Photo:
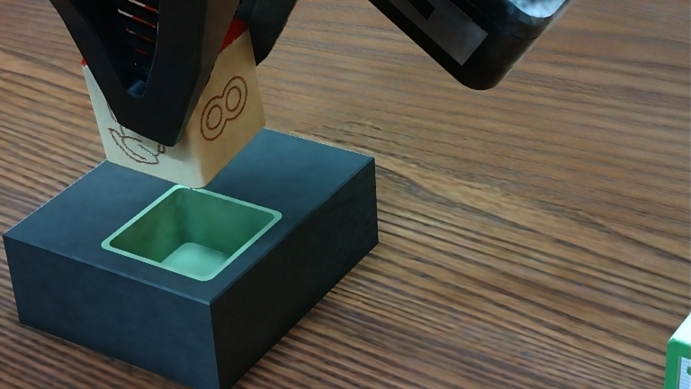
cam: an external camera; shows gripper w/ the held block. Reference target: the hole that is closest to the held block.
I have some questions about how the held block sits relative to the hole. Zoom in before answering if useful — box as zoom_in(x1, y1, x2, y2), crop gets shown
zoom_in(60, 20, 390, 350)
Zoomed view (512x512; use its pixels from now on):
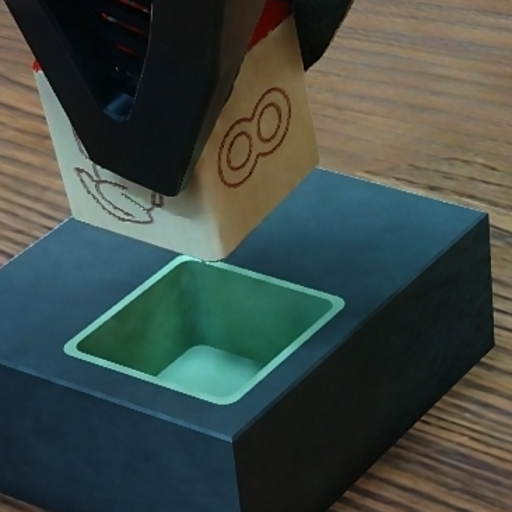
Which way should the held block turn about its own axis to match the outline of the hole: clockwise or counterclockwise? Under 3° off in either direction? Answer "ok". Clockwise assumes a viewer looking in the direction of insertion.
ok
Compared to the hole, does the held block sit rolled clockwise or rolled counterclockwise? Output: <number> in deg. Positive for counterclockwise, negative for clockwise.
-1
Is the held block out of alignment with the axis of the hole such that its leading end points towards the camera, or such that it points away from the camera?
Away
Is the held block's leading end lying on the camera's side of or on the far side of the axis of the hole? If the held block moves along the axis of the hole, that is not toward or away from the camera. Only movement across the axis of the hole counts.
Camera's side
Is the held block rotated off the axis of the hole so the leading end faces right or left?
Right
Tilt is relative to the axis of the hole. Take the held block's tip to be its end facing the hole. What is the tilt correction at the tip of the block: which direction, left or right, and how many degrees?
Left, 5°
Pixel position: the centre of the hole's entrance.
(205, 325)
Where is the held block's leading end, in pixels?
(197, 189)
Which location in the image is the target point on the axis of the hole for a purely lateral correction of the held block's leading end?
(188, 183)
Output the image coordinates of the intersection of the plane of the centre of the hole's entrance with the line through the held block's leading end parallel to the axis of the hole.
(215, 332)
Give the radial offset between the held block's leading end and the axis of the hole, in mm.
2.8
